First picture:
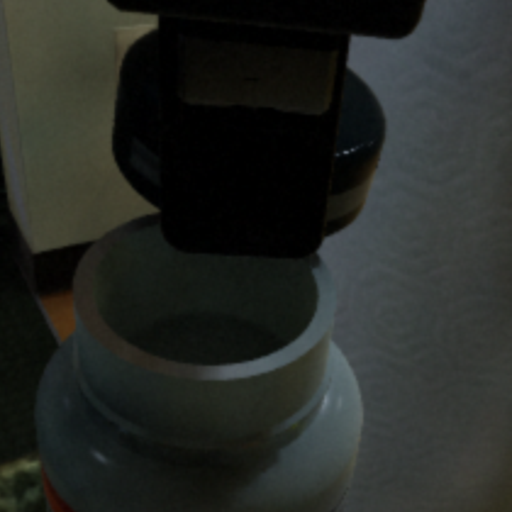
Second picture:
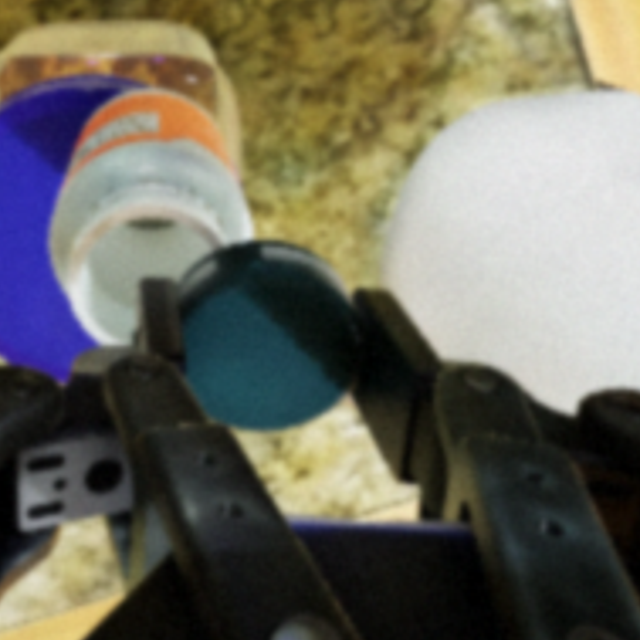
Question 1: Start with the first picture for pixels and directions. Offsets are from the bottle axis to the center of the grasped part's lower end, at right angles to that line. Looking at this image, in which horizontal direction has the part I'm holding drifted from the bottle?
To the right.
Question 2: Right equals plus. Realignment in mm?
-4.2 mm
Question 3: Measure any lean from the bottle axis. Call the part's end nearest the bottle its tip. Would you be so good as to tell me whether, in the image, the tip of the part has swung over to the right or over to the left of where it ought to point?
It has swung 8° over to the left.
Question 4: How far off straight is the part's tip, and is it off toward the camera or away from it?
2°, toward the camera
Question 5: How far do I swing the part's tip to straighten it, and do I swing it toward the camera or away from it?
2°, away from the camera
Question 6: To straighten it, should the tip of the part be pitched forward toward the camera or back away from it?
The tip should be pitched back away from the camera.
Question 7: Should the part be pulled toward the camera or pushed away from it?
pulled
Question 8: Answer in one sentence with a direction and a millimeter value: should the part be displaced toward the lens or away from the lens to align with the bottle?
It should be displaced 22.7 mm toward the lens.
